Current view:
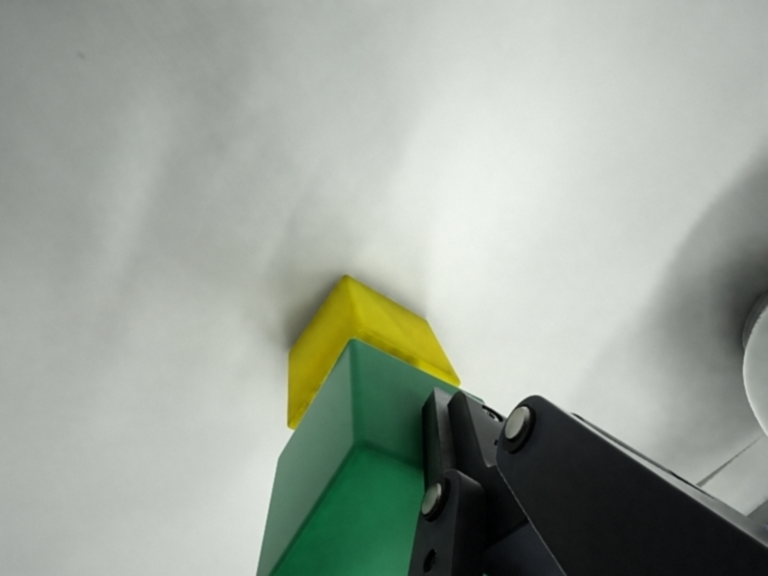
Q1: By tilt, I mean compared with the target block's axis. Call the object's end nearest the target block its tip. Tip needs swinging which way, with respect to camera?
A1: Toward the camera.
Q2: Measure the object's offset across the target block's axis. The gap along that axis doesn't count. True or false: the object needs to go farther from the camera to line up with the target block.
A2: True
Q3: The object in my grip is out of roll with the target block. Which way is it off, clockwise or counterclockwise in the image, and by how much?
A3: Counterclockwise, by 5°.
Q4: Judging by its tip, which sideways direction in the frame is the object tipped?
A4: Right
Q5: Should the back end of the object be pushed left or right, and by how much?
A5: Right, 4°
